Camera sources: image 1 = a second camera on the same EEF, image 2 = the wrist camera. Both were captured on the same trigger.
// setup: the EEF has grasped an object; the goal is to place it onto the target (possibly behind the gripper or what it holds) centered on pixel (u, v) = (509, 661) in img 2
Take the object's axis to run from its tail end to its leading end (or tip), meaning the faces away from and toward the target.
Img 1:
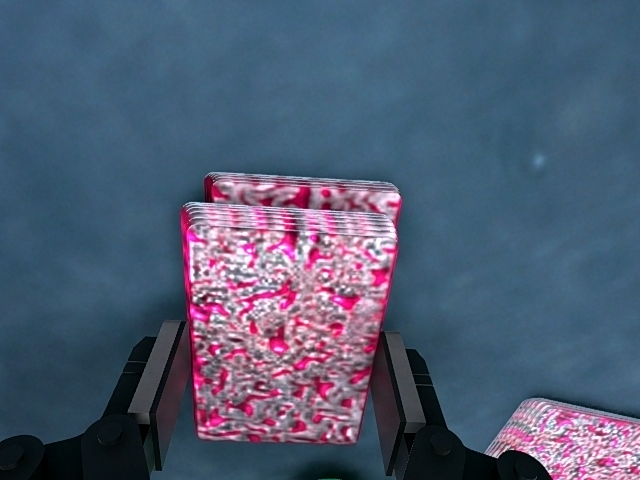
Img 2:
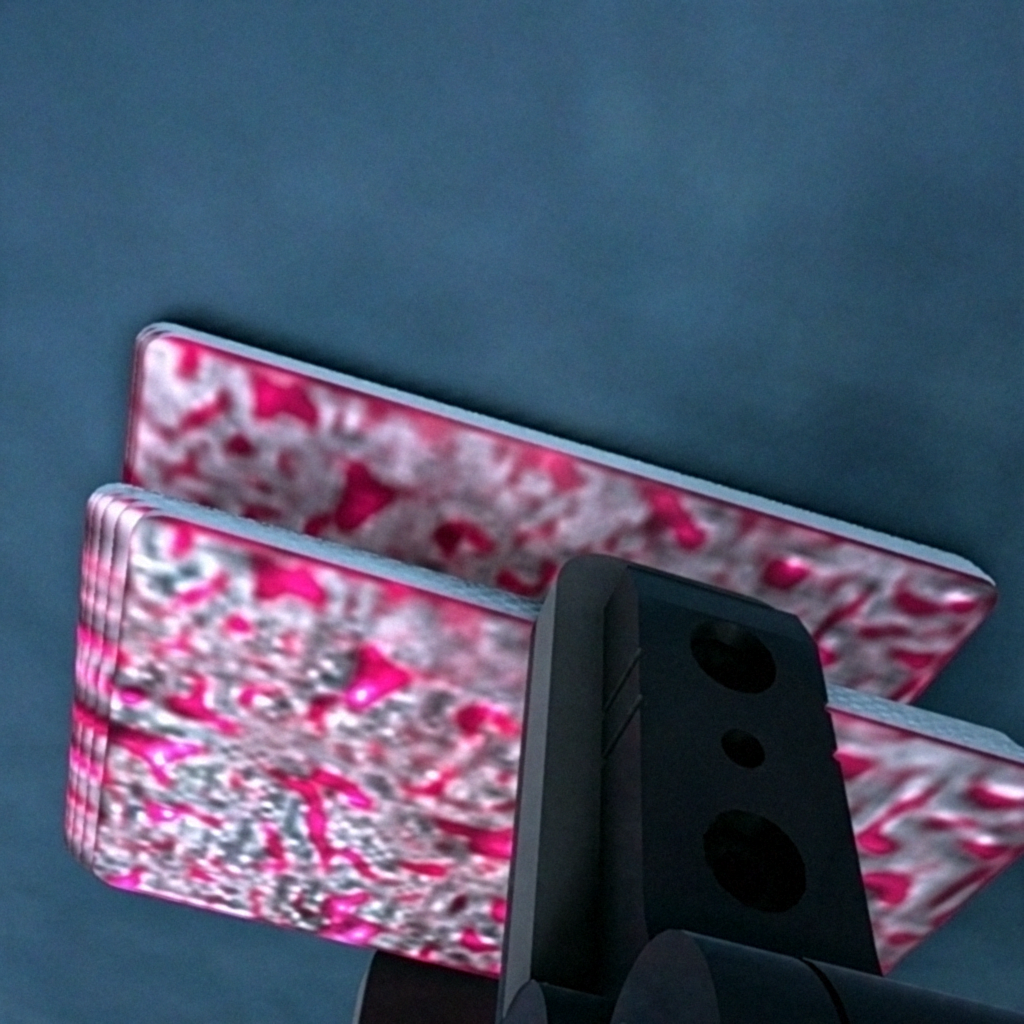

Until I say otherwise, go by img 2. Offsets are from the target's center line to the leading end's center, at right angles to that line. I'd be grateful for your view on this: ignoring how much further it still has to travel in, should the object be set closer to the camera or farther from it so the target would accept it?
closer
